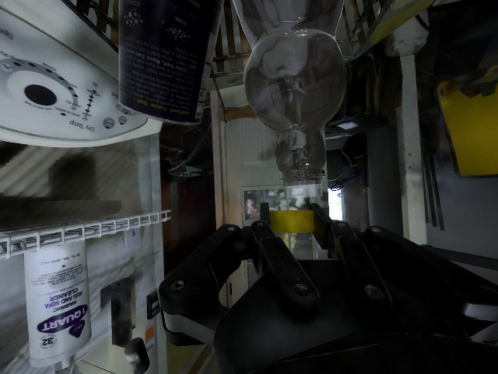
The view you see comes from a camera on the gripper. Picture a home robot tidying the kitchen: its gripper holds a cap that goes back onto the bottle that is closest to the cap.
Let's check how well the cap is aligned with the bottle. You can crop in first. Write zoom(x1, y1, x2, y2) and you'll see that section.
zoom(240, 170, 340, 270)
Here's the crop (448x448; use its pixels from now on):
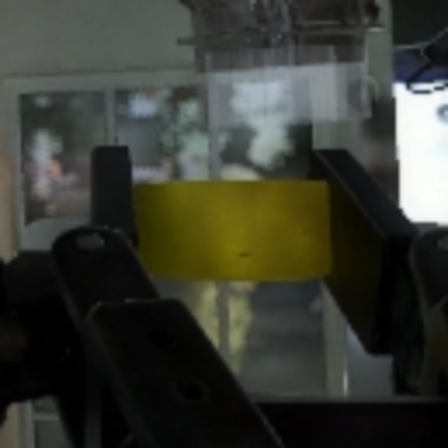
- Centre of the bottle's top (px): [282, 123]
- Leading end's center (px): [228, 183]
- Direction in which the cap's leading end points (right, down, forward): [0.00, -0.99, 0.16]
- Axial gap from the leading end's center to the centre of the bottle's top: 11 mm
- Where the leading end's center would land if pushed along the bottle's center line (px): [225, 124]
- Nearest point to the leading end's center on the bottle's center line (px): [285, 184]
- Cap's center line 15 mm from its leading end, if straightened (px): [233, 266]
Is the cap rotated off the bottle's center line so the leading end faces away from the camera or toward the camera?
Away
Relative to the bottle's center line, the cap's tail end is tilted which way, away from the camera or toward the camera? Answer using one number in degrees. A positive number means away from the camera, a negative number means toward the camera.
-8.0
